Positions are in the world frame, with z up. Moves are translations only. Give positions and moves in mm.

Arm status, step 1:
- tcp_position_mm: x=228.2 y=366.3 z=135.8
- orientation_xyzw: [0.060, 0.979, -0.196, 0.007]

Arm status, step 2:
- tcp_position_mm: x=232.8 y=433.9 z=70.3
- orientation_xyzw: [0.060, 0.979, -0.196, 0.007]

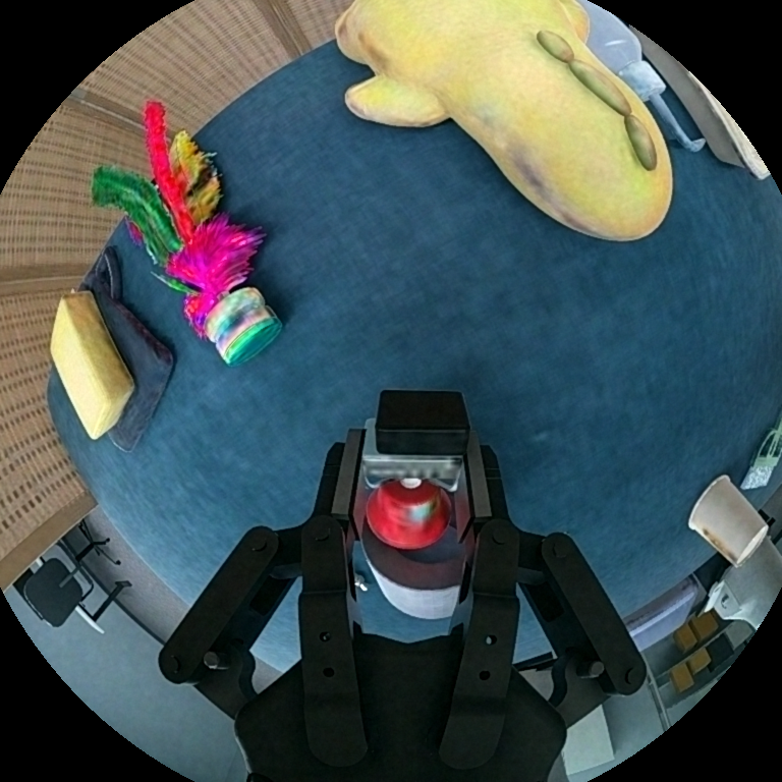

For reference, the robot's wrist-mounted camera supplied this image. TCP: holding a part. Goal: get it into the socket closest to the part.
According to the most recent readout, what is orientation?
[0.060, 0.979, -0.196, 0.007]
